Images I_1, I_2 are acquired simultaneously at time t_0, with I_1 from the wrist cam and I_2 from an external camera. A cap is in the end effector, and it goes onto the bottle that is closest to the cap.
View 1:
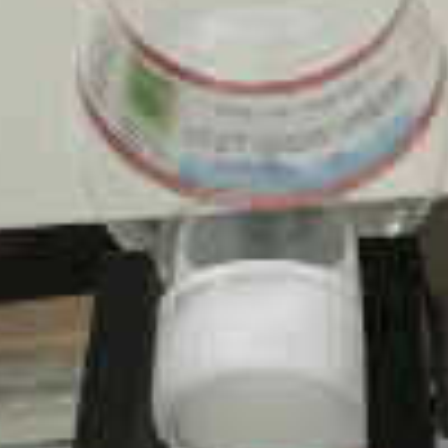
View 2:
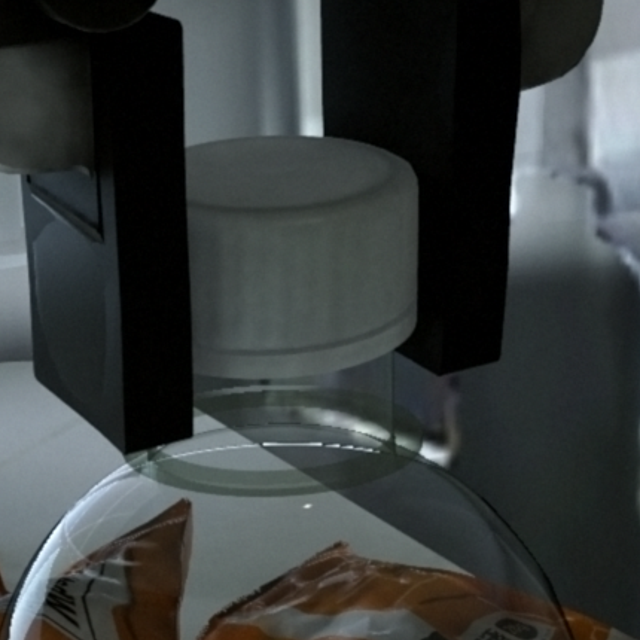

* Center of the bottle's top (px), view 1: (265, 257)
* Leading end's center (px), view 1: (265, 323)
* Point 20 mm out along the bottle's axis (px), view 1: (267, 375)
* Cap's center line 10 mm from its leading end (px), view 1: (264, 392)
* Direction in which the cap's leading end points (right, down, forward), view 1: [0.02, -0.72, 0.69]
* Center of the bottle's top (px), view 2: (270, 427)
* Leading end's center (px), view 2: (267, 317)
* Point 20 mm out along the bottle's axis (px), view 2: (262, 229)
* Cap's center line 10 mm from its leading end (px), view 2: (265, 219)
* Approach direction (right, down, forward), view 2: [0.06, 0.96, 0.28]
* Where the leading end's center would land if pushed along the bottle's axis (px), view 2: (271, 429)
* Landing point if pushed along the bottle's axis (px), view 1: (264, 259)
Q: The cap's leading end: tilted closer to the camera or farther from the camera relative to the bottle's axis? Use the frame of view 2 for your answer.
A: Farther
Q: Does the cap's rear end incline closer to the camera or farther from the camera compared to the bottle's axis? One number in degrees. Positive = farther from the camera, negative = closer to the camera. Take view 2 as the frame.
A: -7
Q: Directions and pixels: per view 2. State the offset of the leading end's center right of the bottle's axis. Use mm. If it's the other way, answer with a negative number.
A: +0.1
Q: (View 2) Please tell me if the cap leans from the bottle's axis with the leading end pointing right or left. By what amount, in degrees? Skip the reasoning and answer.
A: Left, 1°
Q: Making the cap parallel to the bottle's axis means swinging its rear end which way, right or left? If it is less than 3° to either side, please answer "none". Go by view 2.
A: none
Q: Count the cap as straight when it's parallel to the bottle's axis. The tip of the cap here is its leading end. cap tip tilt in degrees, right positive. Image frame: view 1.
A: 2
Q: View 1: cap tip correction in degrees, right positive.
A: -2
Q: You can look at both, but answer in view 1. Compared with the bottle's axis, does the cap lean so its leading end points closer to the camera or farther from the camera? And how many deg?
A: Closer, 7°
